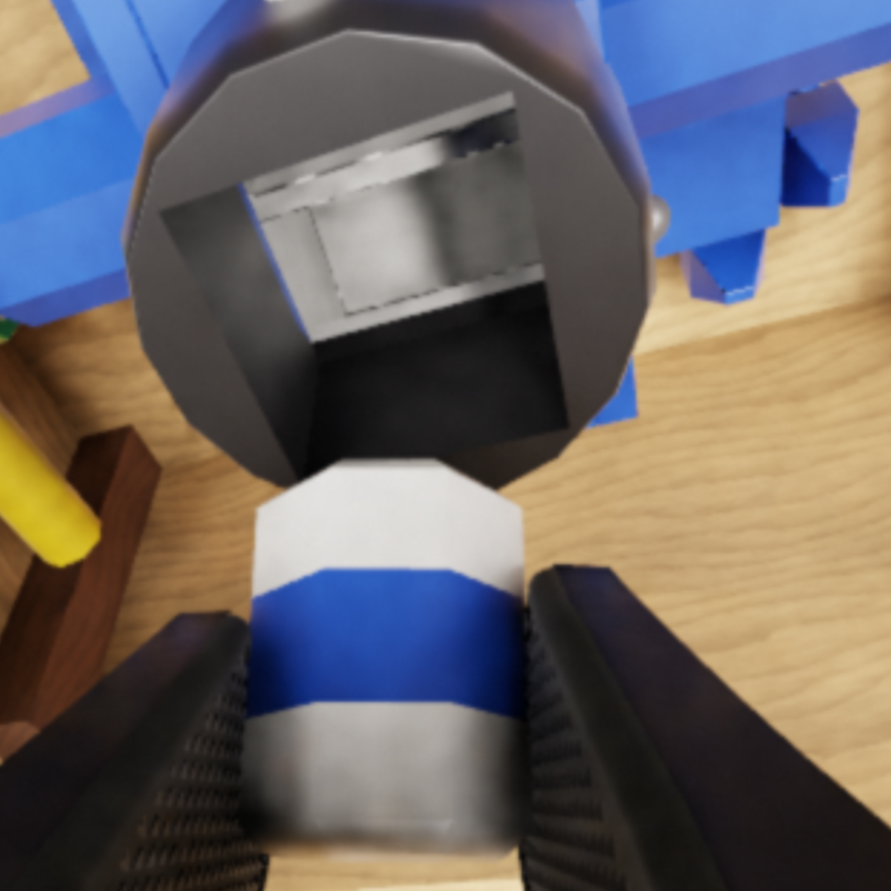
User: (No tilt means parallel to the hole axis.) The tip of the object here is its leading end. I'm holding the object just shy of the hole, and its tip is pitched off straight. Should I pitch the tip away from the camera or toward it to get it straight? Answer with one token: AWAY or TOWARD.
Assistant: AWAY

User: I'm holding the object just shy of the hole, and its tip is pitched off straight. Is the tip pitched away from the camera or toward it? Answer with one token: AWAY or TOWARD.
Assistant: TOWARD

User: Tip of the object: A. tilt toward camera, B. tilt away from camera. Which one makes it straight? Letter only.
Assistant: B

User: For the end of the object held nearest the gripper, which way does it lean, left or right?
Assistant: right

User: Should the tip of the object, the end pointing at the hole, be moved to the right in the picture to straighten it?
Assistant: Yes

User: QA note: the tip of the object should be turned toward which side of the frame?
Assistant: Right

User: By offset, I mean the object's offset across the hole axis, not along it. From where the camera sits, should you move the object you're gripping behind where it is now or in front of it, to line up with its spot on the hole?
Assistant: In front

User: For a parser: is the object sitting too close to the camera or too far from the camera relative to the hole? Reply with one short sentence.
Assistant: It is too far from the camera.

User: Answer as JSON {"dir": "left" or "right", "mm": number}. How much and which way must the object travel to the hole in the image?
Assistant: {"dir": "left", "mm": 1}

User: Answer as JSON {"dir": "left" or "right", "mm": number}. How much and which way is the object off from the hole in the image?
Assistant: {"dir": "right", "mm": 1}

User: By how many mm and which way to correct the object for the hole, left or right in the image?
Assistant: 1 mm left
